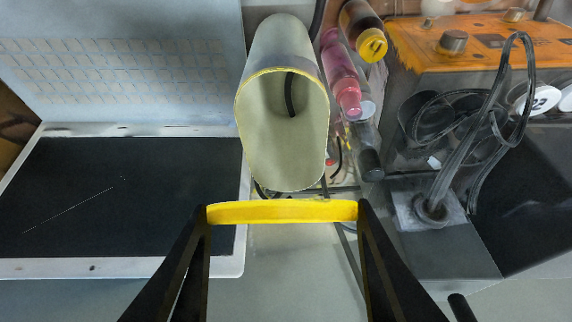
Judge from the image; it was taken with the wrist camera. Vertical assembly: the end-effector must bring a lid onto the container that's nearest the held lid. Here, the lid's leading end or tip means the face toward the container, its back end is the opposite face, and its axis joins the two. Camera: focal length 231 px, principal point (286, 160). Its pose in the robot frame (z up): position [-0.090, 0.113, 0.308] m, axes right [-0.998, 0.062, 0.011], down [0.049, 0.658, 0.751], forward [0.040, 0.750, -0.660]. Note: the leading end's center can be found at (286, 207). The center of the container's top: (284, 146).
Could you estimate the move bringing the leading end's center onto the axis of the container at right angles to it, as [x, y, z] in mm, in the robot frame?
[0.8, 4.5, 0.0]

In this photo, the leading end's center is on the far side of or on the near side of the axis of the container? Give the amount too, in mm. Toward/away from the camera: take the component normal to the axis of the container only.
5 mm to the near side

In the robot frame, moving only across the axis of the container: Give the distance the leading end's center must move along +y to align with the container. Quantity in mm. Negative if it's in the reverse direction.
+5

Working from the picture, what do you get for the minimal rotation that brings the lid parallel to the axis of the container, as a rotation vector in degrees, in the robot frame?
[26, -1, 0]

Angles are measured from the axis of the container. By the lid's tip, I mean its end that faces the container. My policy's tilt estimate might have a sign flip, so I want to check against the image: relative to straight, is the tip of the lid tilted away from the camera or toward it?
The tip is tilted toward the camera.

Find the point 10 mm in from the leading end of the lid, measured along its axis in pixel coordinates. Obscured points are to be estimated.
(286, 221)

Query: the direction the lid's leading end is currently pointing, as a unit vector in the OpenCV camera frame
[-0.02, -0.97, 0.26]

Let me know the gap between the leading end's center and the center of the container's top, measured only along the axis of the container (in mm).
71

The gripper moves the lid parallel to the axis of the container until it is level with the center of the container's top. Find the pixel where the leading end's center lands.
(285, 143)

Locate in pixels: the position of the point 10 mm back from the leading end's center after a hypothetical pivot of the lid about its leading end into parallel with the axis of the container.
(286, 219)
